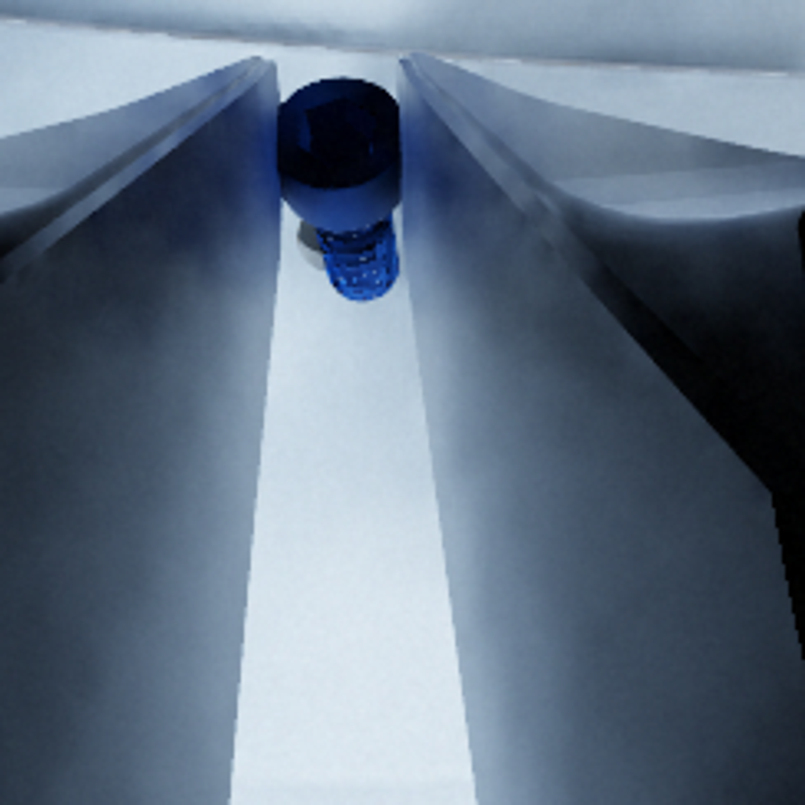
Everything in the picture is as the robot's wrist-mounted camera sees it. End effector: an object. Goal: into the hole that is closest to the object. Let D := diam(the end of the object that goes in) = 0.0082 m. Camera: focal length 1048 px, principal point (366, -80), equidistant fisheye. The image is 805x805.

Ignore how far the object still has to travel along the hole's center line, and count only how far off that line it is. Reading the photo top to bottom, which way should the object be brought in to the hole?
Toward the top

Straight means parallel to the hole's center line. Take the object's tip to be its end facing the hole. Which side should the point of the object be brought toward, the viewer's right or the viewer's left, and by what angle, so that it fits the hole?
The viewer's left, 9.8°

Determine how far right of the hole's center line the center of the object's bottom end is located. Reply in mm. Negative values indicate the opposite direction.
2.4

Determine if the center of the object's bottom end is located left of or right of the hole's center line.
Right

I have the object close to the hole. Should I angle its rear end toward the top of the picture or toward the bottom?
Bottom

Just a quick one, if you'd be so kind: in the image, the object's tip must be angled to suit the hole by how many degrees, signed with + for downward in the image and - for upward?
-37.2°
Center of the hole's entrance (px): (335, 236)
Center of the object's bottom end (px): (363, 269)
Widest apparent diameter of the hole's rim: 74 px
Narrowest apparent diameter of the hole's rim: 71 px
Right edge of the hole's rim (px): (371, 235)
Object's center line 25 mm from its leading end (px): (340, 149)
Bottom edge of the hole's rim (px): (335, 272)
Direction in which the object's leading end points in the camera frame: [0.08, 0.72, 0.69]
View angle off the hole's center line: 9.8 degrees

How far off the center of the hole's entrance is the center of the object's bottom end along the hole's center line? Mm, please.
Hard to tell from nearly end-on: probably 0 to 14 mm. A side view would settle it.
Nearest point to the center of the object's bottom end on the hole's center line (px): (342, 249)
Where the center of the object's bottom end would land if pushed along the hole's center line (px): (354, 254)
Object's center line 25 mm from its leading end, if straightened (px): (393, 318)
